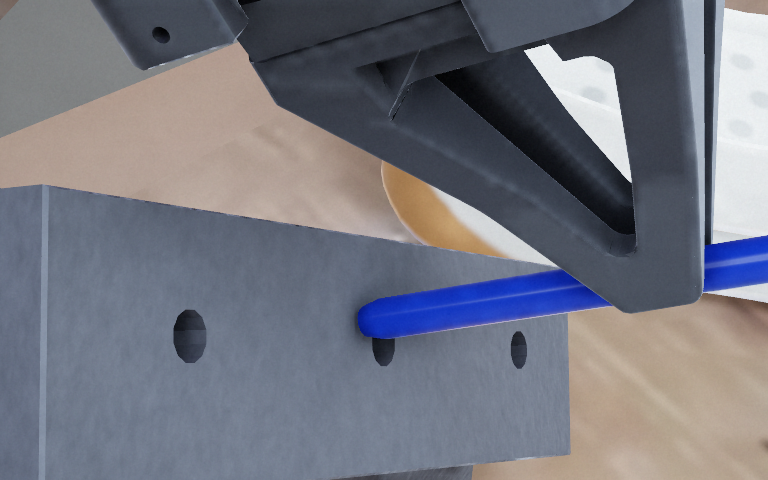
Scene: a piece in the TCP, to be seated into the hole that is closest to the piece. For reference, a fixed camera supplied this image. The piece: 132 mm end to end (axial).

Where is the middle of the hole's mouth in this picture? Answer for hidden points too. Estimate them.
(383, 344)
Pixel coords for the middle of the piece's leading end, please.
(366, 321)
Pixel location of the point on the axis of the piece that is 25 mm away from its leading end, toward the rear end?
(480, 303)
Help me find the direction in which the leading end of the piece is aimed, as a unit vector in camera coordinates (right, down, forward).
[-0.84, 0.16, 0.52]
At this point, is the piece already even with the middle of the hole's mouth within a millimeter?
Yes
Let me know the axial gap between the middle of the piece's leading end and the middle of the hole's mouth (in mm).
1
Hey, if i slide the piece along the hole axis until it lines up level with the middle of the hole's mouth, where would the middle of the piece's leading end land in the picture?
(361, 321)
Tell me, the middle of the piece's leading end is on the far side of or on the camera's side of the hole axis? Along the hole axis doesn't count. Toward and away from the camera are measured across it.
Camera's side
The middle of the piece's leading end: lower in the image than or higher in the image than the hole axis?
Higher
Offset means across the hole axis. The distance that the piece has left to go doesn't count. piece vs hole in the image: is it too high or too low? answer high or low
high
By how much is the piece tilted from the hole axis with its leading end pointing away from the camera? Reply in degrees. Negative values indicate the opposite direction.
1
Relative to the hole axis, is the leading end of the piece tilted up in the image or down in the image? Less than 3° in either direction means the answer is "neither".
Down
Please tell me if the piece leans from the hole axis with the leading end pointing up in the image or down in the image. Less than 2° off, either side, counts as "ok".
Down
